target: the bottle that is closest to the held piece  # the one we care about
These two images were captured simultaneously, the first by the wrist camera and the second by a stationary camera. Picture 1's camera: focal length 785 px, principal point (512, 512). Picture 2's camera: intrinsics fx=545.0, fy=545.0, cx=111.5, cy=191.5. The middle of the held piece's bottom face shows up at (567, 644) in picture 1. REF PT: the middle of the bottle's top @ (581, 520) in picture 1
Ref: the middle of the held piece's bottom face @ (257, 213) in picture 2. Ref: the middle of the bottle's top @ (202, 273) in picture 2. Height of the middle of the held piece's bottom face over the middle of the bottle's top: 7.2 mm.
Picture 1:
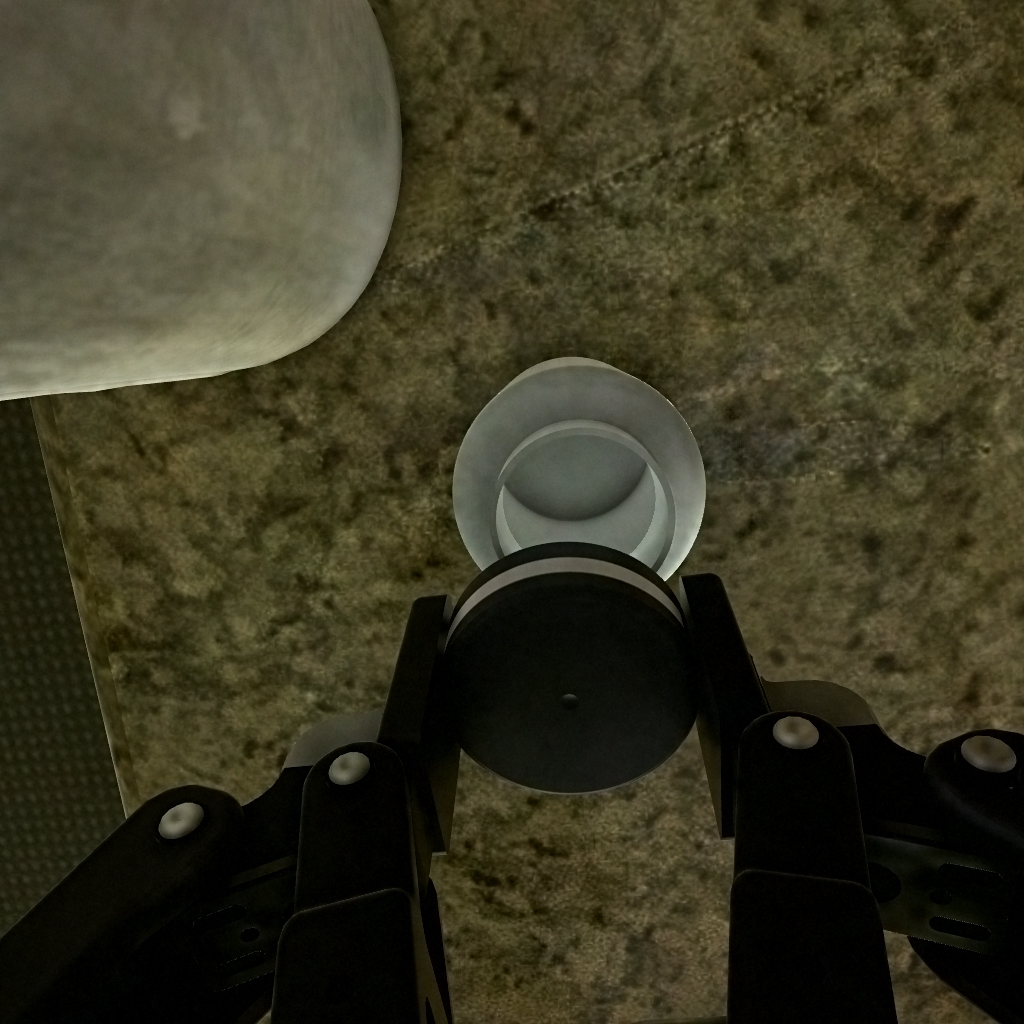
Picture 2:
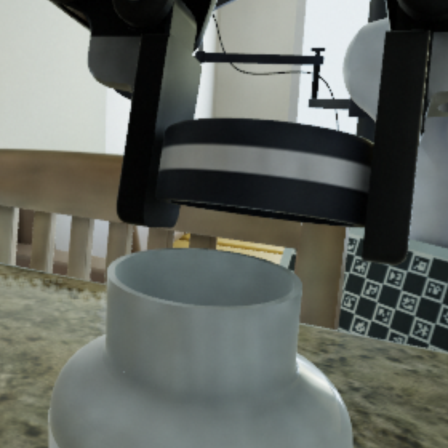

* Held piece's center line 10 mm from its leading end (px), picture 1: (568, 683)
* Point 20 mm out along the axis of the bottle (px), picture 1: (585, 551)
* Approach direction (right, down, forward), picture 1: [0.06, -0.22, 0.98]
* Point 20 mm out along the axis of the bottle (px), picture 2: (208, 153)
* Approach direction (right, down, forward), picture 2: [-0.02, 0.99, 0.17]
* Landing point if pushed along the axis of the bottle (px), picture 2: (255, 250)
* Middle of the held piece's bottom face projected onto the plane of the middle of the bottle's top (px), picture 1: (566, 629)

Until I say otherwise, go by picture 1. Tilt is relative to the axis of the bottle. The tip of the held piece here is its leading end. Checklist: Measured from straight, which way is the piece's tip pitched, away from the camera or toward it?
The tip is pitched 14° toward the camera.

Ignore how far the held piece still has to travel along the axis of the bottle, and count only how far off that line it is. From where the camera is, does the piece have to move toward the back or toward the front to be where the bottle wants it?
front
